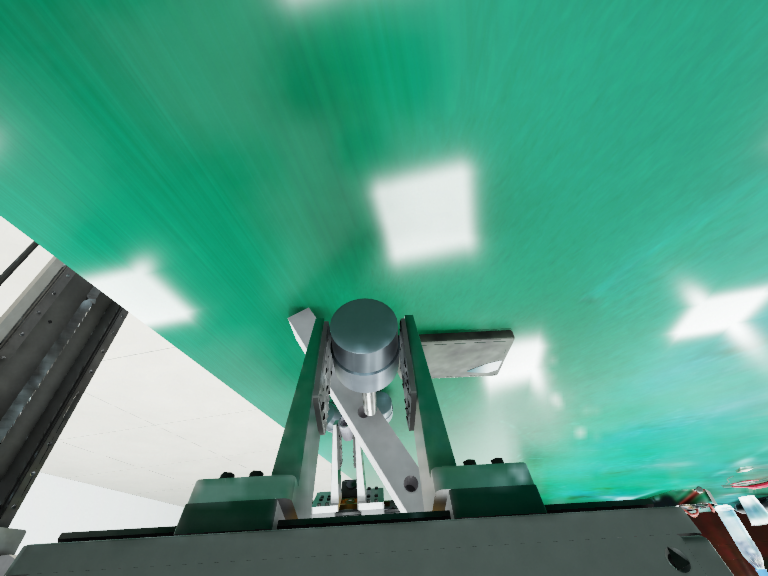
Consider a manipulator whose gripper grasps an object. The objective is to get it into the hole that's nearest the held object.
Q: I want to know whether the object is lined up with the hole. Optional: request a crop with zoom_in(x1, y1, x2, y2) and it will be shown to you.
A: zoom_in(310, 360, 410, 460)
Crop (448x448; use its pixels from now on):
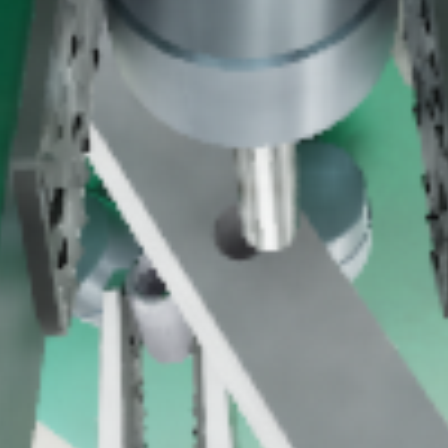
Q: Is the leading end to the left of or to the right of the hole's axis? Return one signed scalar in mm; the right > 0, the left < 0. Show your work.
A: Leading end at [270, 222], hole at [241, 231]
Gap along the axis ≈ 15.0 mm
Pushed straight in, it lands at [275, 262]
Its miss has a component of 28.5 px to the right
Scale that way ≈ 6.76 px/mm
Offset = 28.5 / 6.76 = 4.2 mm
Answer: 4.2
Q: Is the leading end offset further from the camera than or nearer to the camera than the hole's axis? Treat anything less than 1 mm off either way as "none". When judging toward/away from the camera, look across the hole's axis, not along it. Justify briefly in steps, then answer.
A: Leading end at [270, 222], hole at [241, 231]
Gap along the axis ≈ 15.0 mm
Pushed straight in, it lands at [275, 262]
Its miss has a component of 37.1 px nearer to the camera
Scale that way ≈ 6.67 px/mm
Offset = 37.1 / 6.67 = 5.6 mm
Answer: nearer
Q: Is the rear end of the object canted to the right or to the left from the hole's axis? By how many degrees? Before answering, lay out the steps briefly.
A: Leading end at [270, 222]
50 mm back along its center line: [257, 50]
If it were straight, that would be at [248, 52]
The difference has a component of 8.9 px to the right
At about 8.68 px/mm, that's 8.9 / 8.68 = 1.0 mm
Its rear end leans asin(1.0 / 50) = 1° that way, so its leading end points to the left
Answer: 1° right
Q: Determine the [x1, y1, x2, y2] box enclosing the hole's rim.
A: [212, 202, 271, 260]
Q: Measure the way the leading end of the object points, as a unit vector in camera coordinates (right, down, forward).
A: [0.00, 0.67, 0.75]
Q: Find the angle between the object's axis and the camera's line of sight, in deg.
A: 22
